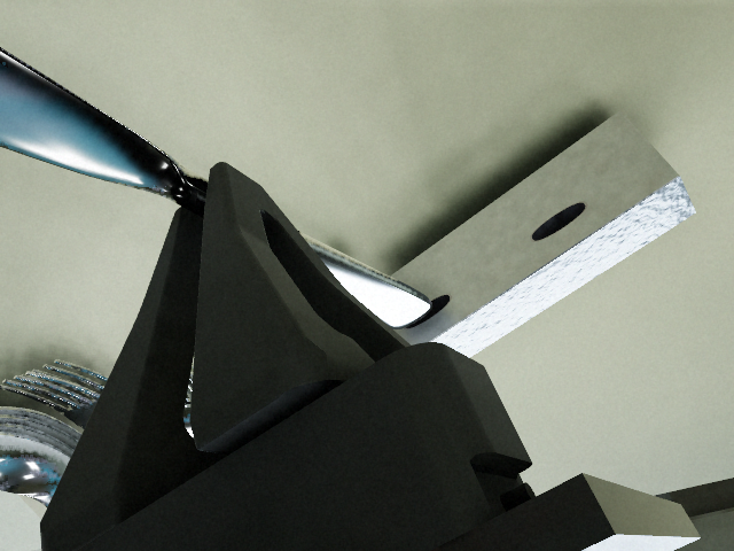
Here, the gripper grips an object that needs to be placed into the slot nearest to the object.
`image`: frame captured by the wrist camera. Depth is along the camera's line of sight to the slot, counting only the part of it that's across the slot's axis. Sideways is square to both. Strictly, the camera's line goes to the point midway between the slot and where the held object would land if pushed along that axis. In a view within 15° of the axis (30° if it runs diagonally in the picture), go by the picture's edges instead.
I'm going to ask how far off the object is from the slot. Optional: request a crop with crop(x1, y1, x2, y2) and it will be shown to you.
crop(300, 220, 480, 400)
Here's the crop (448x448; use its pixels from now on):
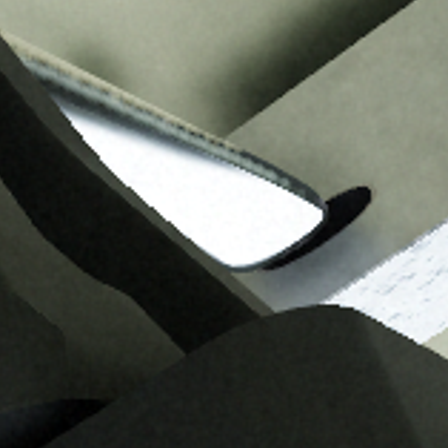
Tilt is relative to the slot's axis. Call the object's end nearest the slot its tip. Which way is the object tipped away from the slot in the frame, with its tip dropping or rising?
rising
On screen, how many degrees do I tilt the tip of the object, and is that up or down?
2°, down
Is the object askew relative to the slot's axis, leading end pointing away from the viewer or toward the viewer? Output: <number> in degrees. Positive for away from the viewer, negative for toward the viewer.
5
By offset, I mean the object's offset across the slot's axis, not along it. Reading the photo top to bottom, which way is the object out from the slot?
Toward the bottom
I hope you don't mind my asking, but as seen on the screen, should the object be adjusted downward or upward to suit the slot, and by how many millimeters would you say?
Upward, 3.8 mm
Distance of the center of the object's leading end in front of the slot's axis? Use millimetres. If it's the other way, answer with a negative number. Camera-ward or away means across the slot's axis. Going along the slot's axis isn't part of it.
-1.5
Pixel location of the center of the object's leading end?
(292,246)
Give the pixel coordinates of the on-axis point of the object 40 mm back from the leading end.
(142,161)
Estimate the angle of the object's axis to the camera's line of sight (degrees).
31°
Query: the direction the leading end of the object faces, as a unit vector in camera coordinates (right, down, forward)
[0.52, 0.31, 0.80]
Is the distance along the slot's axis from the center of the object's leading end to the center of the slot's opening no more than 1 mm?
Yes
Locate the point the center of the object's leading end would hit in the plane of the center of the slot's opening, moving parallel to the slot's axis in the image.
(292,246)
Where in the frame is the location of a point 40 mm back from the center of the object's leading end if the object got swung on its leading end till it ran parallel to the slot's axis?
(128,141)
